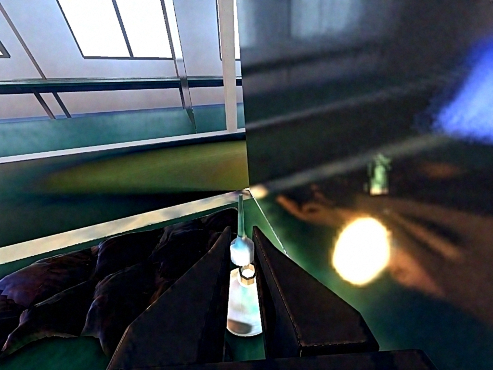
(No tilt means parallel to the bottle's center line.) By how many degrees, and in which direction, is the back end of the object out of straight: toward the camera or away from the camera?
12.3°, away from the camera

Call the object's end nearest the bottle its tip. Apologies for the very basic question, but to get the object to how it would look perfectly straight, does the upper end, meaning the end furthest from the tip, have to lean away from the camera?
No

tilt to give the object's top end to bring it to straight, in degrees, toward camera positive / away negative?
+12.3°

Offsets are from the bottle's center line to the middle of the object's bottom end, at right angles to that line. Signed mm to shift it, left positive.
-3.7 mm

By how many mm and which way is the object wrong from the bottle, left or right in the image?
3.7 mm left

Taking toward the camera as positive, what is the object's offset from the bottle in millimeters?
-7.3 mm

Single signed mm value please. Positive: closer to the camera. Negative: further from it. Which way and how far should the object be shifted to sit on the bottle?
7.3
